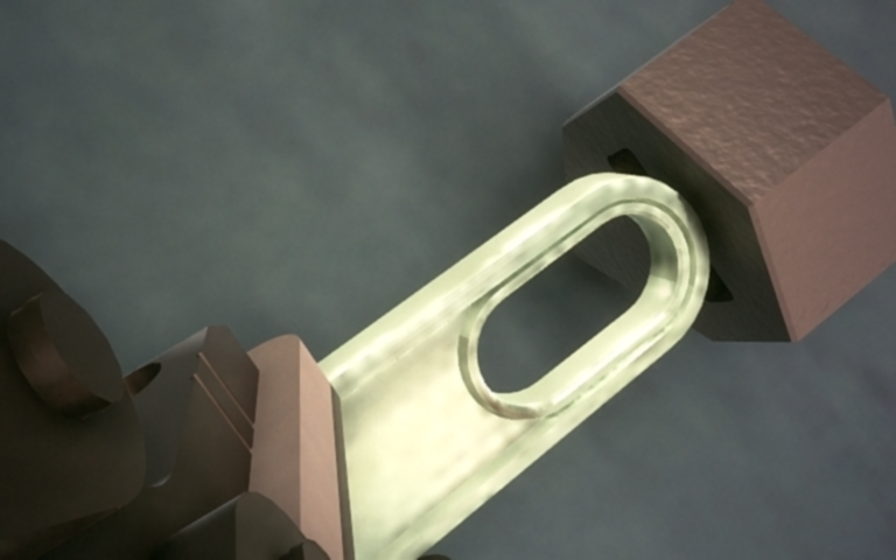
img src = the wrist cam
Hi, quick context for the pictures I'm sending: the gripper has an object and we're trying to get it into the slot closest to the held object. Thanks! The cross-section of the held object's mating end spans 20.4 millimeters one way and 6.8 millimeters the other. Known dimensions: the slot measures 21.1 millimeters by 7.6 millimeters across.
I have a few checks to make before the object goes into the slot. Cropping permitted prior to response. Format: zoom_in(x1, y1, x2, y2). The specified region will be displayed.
zoom_in(310, 0, 860, 550)
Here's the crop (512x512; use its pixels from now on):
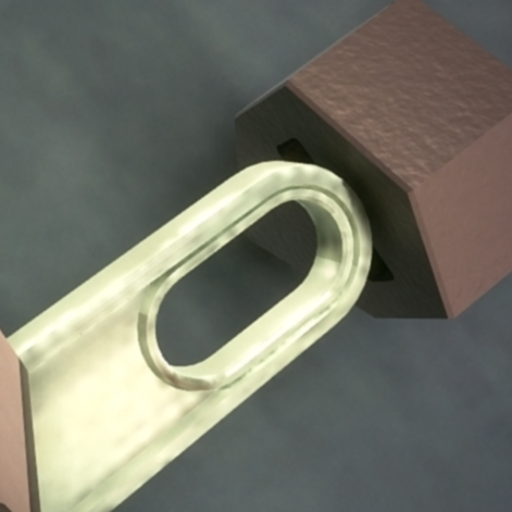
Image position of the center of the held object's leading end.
[348, 200]
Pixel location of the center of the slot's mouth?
[334, 212]
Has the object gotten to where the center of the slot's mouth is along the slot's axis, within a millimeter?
Yes
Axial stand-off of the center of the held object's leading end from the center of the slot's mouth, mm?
0.3 mm
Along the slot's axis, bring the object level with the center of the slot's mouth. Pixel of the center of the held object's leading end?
[350, 199]
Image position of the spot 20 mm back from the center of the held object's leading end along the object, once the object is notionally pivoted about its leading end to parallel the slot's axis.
[216, 303]
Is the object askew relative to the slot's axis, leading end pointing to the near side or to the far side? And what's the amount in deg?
Far side, 2 degrees
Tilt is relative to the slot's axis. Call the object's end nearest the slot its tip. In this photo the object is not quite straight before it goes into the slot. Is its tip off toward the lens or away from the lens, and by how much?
Away from the lens, 2°
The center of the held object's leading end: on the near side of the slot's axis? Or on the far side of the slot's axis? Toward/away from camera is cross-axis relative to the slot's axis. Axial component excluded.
Near side
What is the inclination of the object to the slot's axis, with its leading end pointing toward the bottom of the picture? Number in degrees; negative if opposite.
0
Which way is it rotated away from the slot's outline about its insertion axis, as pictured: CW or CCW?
CW
